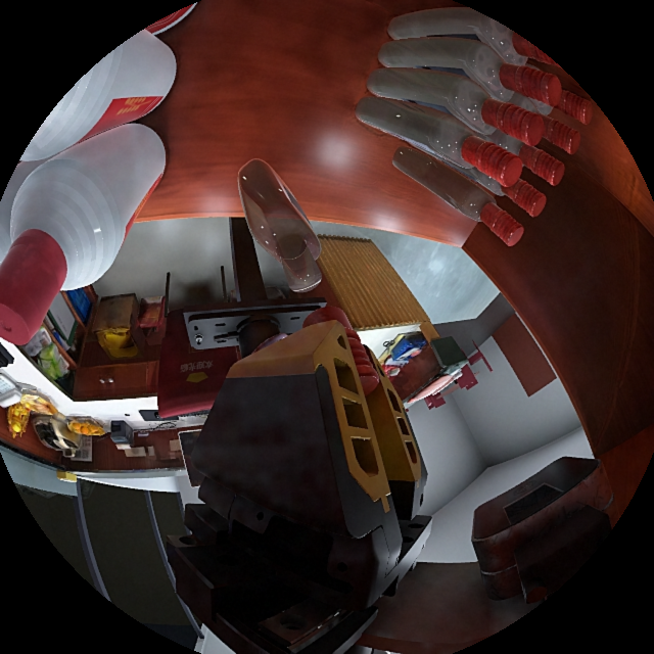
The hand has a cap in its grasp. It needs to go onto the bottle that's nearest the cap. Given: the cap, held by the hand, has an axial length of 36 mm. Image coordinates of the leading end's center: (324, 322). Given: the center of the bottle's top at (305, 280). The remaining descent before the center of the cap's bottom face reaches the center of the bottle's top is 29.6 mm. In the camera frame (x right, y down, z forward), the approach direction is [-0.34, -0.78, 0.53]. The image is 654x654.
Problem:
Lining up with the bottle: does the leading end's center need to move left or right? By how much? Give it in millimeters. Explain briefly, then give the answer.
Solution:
Leading end at (324, 322), bottle at (305, 280)
Gap along the axis ≈ 29.6 mm
Pushed straight on, it lands at (305, 279)
Its miss has a component of 0.6 px right
Scale that way ≈ 1.89 px/mm
Offset = 0.6 / 1.89 = 0.3 mm
So: Left, 0.3 mm
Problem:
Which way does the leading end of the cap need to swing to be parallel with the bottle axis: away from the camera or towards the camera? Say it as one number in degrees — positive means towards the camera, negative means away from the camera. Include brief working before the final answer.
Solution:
If it were straight, the cap would be seen about 57° from end-on
It's seen about 49° from end-on
Its tail end leans 57 - 49 = 8° towards the camera, so its leading end points away from the camera
So: 8
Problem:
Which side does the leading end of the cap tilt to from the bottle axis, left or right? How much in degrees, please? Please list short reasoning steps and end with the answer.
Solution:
Leading end at (324, 322)
10 mm back along its center line: (330, 339)
If it were straight, that would be at (331, 340)
The difference has a component of 0.2 px left
At about 2.31 px/mm, that's 0.2 / 2.31 = 0.1 mm
Its tail end leans asin(0.1 / 10) = 1° that way, so its leading end points right
So: Right, 1°
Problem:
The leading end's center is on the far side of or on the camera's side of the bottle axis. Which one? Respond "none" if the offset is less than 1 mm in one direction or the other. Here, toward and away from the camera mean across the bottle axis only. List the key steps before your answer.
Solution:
Leading end at (324, 322), bottle at (305, 280)
Gap along the axis ≈ 29.6 mm
Pushed straight on, it lands at (305, 279)
Its miss has a component of 0.5 px towards the camera
Scale that way ≈ 1.3 px/mm
Offset = 0.5 / 1.3 = 0.4 mm
So: none
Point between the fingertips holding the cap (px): (341, 335)
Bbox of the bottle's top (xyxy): [288, 266, 321, 292]
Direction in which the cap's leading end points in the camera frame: [-0.29, -0.71, 0.64]
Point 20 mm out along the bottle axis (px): (317, 307)
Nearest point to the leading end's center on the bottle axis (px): (323, 323)
